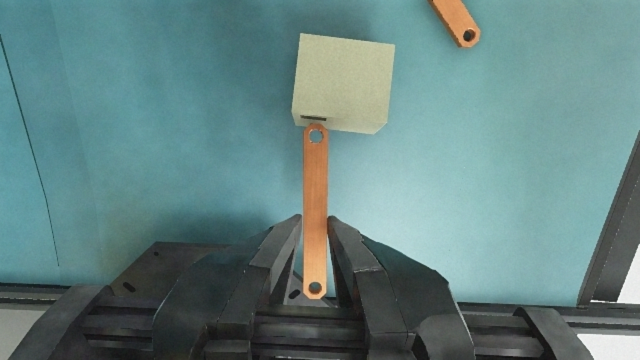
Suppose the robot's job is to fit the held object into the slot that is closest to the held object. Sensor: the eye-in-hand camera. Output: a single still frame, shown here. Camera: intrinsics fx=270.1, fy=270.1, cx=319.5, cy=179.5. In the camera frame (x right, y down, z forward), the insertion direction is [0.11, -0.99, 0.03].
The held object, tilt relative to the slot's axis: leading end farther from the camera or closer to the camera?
closer
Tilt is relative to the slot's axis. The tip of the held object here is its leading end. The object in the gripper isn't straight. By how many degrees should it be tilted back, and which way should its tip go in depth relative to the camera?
8.4°, tip away from the camera
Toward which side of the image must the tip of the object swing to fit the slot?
Right
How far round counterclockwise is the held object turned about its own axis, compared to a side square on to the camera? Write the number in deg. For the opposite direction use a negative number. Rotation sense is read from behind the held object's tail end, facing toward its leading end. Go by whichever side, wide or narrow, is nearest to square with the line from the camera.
-0.8
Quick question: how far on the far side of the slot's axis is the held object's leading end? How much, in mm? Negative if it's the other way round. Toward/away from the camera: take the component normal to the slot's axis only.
+2.8
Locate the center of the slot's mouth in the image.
(313, 118)
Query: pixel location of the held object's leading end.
(315, 123)
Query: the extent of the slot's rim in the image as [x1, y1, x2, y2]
[299, 114, 326, 121]
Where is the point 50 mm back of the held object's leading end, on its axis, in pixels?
(315, 210)
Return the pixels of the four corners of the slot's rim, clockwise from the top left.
(299, 114), (326, 118), (326, 121), (300, 118)
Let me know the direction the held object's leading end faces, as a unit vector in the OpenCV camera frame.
[0.01, -0.99, -0.12]
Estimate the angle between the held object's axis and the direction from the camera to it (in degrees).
85.1 degrees
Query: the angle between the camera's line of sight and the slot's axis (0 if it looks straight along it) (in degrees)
75.5 degrees
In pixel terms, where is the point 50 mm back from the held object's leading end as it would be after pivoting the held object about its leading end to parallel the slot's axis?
(305, 211)
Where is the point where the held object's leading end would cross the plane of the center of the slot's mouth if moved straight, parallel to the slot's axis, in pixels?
(316, 119)
